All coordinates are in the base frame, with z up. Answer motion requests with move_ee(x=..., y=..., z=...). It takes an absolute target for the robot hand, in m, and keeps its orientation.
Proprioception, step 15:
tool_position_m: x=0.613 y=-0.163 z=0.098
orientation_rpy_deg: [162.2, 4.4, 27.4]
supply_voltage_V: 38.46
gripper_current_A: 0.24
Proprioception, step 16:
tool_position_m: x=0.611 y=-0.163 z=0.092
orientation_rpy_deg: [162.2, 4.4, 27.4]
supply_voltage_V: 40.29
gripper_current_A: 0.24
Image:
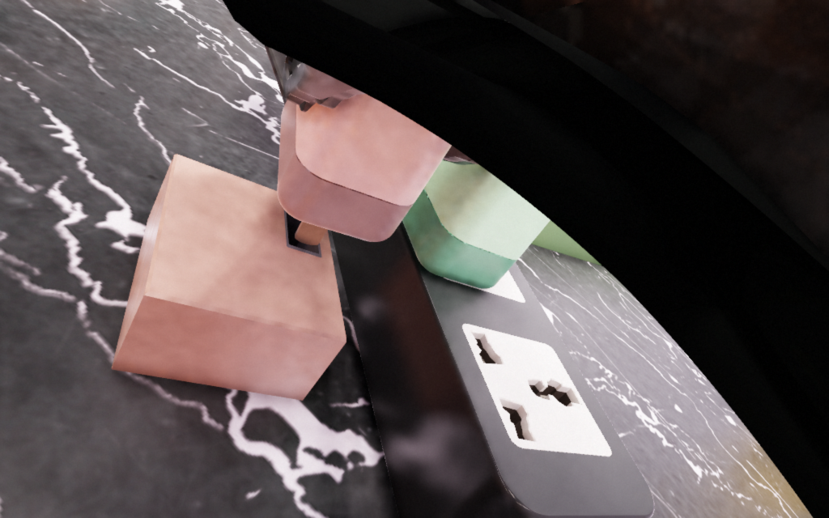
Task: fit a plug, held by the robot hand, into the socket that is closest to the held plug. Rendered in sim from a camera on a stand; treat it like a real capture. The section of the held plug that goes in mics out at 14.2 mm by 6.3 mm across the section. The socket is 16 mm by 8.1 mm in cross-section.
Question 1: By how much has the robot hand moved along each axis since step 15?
x=-0.002 y=0.000 z=-0.006
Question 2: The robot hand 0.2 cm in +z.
move_ee(x=0.611, y=-0.163, z=0.094)
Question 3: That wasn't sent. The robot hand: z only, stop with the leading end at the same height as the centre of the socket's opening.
move_ee(x=0.611, y=-0.163, z=0.090)
